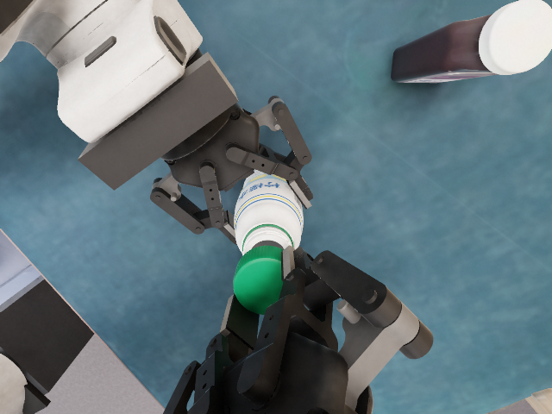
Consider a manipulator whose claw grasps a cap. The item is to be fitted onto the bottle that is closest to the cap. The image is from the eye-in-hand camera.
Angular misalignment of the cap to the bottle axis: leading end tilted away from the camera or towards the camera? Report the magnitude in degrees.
0°
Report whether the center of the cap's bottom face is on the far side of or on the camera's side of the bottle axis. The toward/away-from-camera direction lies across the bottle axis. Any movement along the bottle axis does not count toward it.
Far side
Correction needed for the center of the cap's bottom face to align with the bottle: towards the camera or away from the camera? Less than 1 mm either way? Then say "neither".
Towards
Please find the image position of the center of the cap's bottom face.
(267, 274)
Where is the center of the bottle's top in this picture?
(267, 257)
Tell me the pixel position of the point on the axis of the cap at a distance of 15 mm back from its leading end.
(266, 286)
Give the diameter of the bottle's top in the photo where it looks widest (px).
49 px
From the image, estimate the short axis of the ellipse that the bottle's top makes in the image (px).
44 px
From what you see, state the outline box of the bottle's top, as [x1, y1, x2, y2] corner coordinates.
[243, 234, 292, 279]
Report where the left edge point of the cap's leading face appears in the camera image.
(235, 272)
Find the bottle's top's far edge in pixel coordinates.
(267, 279)
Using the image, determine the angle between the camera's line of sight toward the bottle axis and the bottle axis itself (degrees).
26°
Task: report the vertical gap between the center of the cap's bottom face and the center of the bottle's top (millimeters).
11 mm
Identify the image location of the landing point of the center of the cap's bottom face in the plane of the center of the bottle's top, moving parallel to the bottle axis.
(267, 265)
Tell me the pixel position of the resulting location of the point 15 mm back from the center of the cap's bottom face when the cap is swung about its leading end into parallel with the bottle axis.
(267, 286)
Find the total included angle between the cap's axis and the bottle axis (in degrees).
2°
